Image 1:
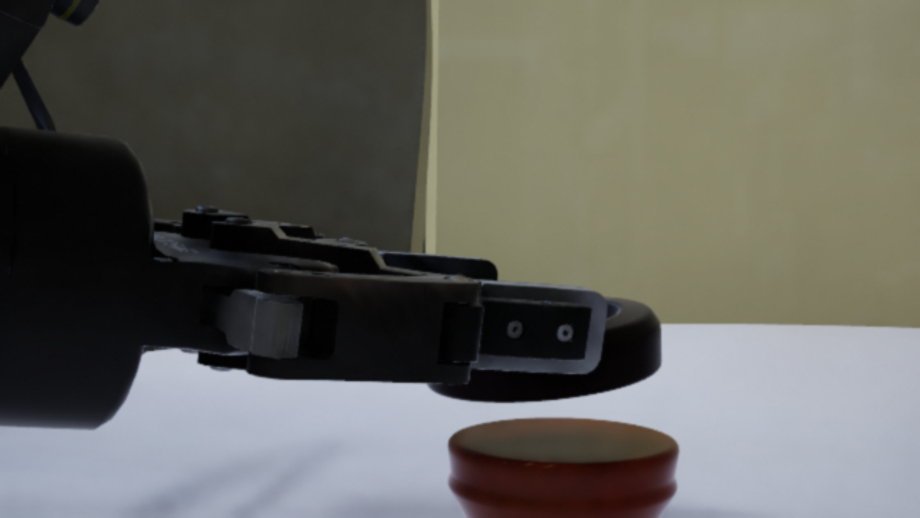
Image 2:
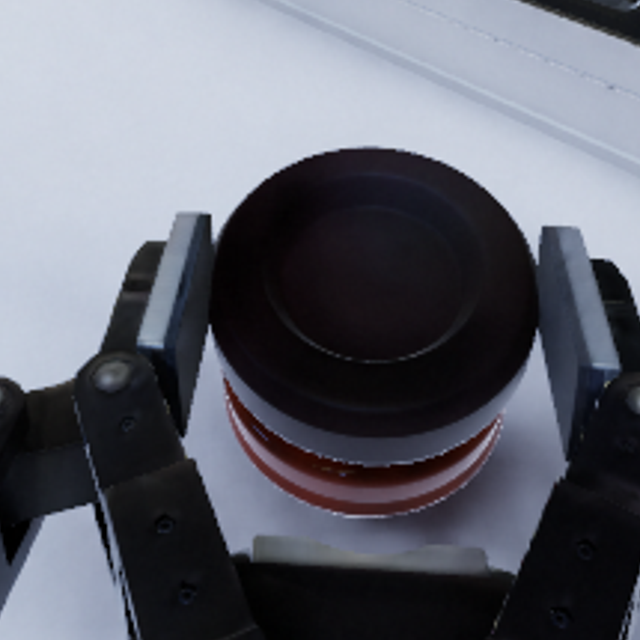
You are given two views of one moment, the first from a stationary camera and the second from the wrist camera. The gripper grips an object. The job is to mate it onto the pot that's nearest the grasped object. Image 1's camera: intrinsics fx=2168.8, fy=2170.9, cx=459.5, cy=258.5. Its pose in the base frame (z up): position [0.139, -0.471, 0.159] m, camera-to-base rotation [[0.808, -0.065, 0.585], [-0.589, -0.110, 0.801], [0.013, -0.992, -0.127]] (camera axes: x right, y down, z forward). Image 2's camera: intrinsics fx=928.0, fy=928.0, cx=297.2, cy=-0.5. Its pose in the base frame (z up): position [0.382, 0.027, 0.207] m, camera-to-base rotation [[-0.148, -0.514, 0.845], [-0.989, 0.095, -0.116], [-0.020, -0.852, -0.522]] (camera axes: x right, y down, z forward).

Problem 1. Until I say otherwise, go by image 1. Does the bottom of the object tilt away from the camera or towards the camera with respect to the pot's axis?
away
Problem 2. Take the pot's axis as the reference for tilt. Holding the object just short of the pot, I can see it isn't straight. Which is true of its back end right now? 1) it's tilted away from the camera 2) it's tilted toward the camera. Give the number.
2
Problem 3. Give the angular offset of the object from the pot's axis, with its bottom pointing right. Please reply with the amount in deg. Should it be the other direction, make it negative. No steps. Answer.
+6
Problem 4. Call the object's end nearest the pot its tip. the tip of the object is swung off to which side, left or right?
right
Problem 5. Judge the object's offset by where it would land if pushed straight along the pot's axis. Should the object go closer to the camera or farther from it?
Farther
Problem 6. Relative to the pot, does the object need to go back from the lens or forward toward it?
Back from the lens, 4 mm.
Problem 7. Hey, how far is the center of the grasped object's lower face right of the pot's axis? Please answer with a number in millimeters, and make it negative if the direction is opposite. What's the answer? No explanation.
-6
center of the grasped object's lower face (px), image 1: (544, 375)
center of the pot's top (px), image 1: (563, 438)
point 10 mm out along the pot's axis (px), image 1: (564, 403)
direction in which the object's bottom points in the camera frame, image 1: [0.09, 0.98, 0.16]
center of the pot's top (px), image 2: (364, 340)
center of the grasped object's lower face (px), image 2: (370, 309)
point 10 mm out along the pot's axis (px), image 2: (365, 310)
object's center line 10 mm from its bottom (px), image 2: (370, 280)
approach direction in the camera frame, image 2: [0.02, 0.85, 0.52]
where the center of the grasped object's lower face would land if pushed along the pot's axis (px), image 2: (368, 367)
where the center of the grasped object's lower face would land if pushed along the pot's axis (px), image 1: (542, 441)
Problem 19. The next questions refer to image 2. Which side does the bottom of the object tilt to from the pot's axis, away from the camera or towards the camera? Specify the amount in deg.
6 degrees away
